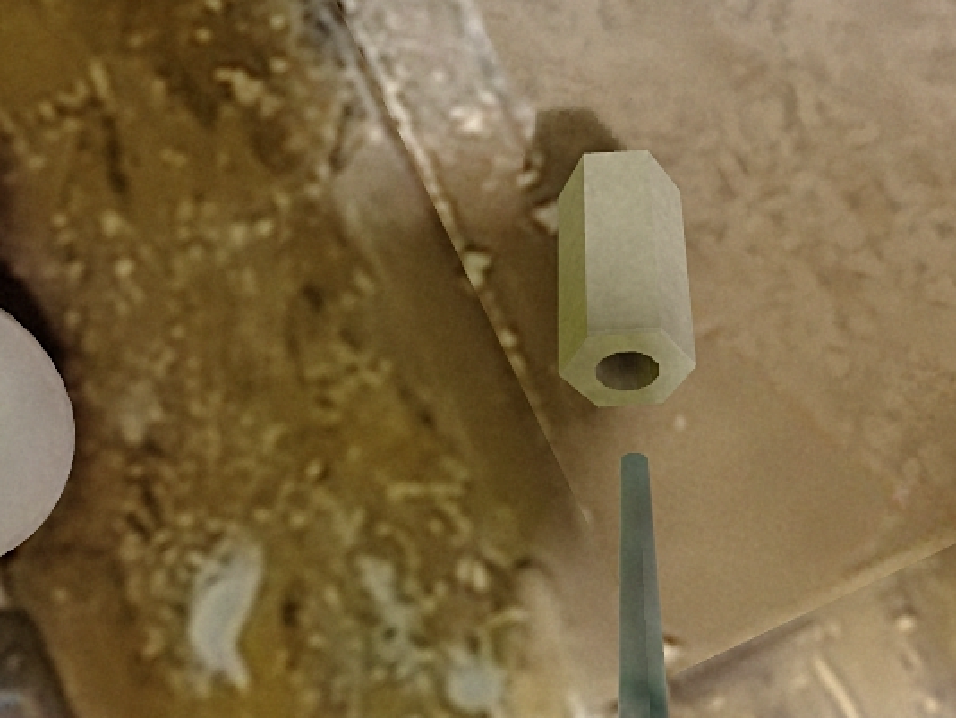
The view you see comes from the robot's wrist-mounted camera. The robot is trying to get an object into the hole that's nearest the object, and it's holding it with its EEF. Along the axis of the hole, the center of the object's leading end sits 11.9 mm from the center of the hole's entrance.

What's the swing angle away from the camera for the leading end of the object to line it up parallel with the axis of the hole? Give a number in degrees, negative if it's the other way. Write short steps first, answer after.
Leading end at (633,460)
20 mm back along its center line: (639,613)
If it were straight, that would be at (641,616)
The difference has a component of 2.5 px nearer to the camera
At about 3.46 px/mm, that's 2.5 / 3.46 = 0.7 mm
Its rear end leans asin(0.7 / 20) = 2° that way, so its leading end points further from the camera
Answer: -2
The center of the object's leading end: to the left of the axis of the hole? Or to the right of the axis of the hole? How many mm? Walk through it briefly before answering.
Leading end at (633,460), hole at (627,371)
Gap along the axis ≈ 11.9 mm
Pushed straight in, it lands at (629,380)
Its miss has a component of 2.1 px to the right
Scale that way ≈ 7.96 px/mm
Offset = 2.1 / 7.96 = 0.3 mm
Answer: 0.3 mm right
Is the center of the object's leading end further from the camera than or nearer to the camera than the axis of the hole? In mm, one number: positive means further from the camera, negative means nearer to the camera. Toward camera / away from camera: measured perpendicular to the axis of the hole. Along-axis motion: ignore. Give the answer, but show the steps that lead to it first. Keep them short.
Leading end at (633,460), hole at (627,371)
Gap along the axis ≈ 11.9 mm
Pushed straight in, it lands at (629,380)
Its miss has a component of 9.4 px further from the camera
Scale that way ≈ 4.79 px/mm
Offset = 9.4 / 4.79 = 2.0 mm
Answer: 2.0
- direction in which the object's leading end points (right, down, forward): [-0.05, -0.85, 0.52]
